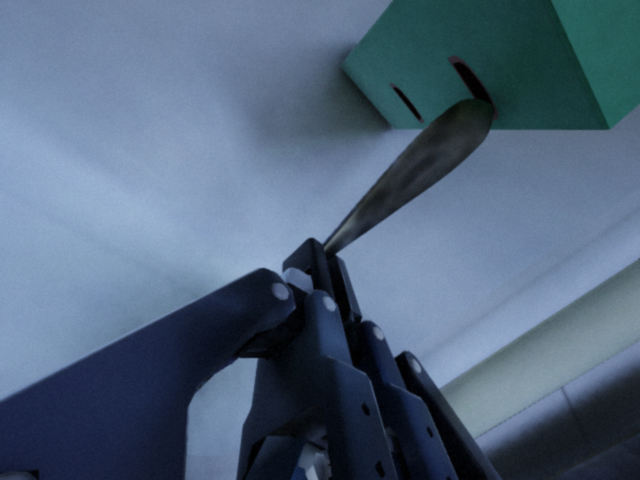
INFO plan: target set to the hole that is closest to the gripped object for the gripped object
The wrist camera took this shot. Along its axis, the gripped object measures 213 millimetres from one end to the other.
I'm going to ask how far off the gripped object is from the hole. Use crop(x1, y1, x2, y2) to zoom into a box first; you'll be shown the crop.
crop(270, 30, 550, 310)
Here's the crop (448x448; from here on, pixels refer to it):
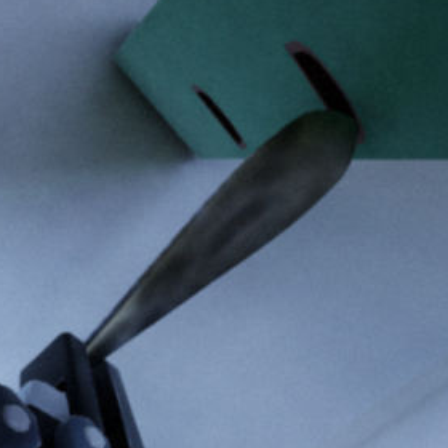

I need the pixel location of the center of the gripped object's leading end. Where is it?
(353,121)

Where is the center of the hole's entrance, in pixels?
(331,94)

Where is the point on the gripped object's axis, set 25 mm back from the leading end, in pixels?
(261,201)

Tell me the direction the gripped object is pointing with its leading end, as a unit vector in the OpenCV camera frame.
[0.71, -0.64, -0.30]

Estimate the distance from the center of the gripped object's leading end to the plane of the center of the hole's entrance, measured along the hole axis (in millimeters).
2.1

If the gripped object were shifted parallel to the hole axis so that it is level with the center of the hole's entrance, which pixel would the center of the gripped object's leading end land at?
(361,113)

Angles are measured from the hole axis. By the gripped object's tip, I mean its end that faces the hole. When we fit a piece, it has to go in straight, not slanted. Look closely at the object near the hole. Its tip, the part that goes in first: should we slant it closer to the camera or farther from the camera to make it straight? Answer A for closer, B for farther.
B

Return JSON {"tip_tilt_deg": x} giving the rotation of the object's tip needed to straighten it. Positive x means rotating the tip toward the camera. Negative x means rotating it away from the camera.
{"tip_tilt_deg": -4}

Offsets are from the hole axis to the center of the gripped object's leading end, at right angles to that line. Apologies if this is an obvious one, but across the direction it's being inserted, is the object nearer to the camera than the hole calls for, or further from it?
nearer

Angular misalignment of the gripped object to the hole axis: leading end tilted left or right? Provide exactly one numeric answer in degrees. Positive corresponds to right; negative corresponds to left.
5
